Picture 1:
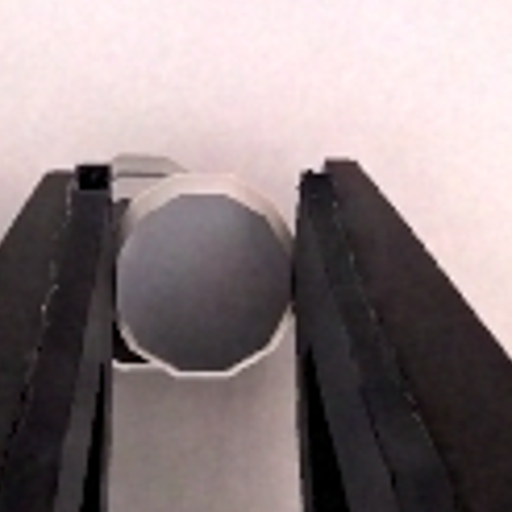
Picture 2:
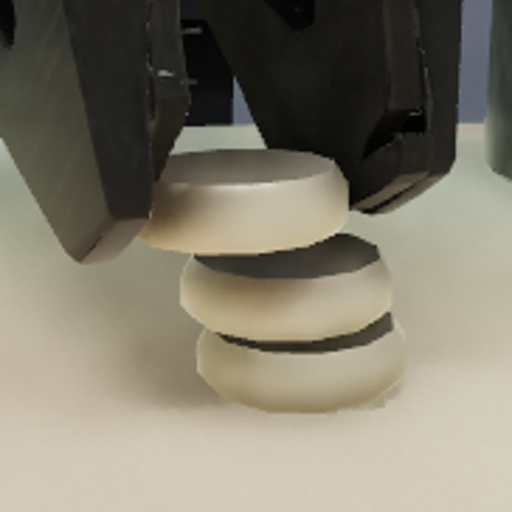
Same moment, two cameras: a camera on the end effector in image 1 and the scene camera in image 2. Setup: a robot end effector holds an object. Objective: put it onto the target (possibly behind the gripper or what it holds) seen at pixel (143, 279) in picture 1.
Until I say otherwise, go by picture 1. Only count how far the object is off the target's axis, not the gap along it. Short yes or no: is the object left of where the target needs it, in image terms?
No
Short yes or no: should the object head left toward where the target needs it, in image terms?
Yes
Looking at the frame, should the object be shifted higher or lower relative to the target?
Lower
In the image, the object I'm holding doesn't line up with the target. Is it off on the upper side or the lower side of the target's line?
upper
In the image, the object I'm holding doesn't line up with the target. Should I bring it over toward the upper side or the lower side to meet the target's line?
lower
